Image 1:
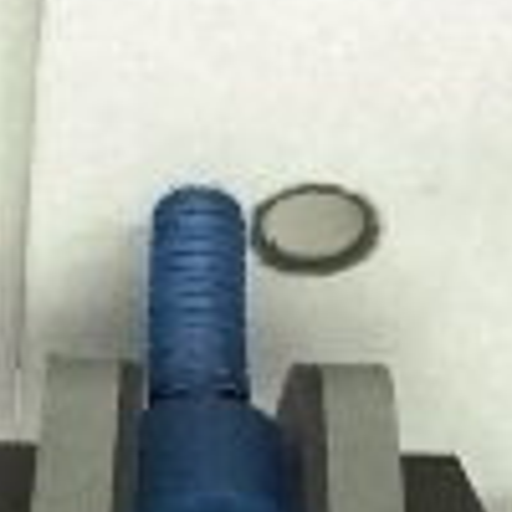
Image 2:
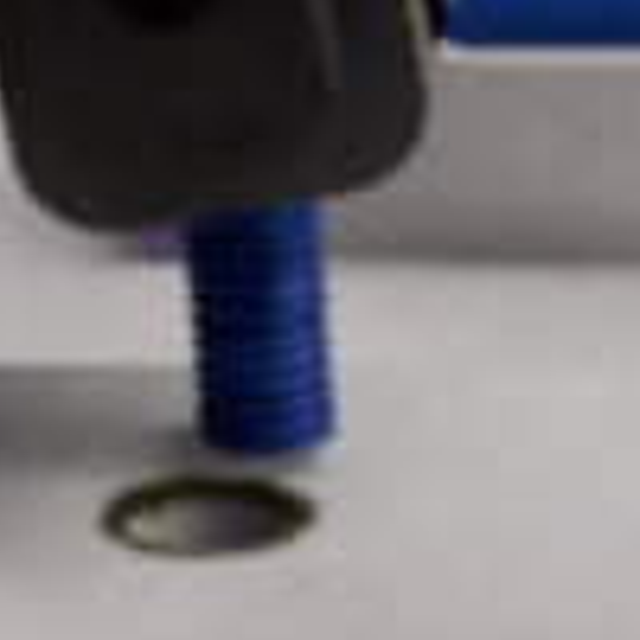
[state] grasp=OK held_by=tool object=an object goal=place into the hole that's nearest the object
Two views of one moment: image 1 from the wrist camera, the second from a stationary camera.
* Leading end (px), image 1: [198, 215]
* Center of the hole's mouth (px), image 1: [312, 231]
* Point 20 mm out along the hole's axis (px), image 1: [328, 440]
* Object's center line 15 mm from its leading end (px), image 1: [201, 376]
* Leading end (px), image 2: [267, 434]
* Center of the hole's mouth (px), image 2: [207, 514]
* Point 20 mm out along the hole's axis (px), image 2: [197, 167]
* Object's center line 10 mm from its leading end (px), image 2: [253, 272]
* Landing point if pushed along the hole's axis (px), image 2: [267, 446]
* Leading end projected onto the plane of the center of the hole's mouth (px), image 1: [198, 208]
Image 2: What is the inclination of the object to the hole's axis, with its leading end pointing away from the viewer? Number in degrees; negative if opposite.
0
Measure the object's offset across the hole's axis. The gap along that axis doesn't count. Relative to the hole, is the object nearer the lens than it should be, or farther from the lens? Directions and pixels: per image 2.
Farther
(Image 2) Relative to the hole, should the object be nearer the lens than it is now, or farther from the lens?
Nearer
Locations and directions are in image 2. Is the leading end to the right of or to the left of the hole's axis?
Right
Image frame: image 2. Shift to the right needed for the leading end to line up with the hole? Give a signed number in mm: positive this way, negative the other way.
-3.5
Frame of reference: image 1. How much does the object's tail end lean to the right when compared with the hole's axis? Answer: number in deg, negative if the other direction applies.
0
